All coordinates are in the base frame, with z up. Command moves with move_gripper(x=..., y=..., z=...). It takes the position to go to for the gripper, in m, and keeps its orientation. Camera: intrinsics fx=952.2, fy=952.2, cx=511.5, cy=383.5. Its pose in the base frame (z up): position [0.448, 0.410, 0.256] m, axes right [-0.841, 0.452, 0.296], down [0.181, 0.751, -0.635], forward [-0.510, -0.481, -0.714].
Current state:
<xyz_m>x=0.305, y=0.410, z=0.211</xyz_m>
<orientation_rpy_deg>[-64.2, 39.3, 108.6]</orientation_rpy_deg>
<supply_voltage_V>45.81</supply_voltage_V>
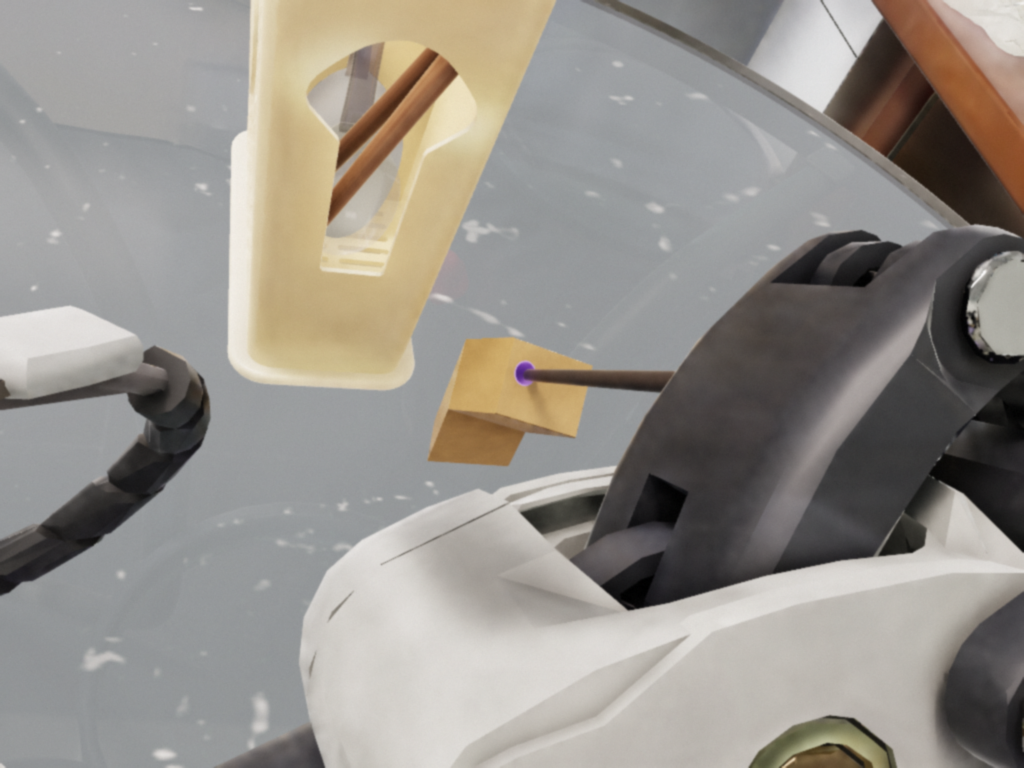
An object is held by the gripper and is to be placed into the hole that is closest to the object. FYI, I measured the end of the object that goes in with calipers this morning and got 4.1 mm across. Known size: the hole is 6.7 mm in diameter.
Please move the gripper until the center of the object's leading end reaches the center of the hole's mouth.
move_gripper(x=0.305, y=0.409, z=0.211)
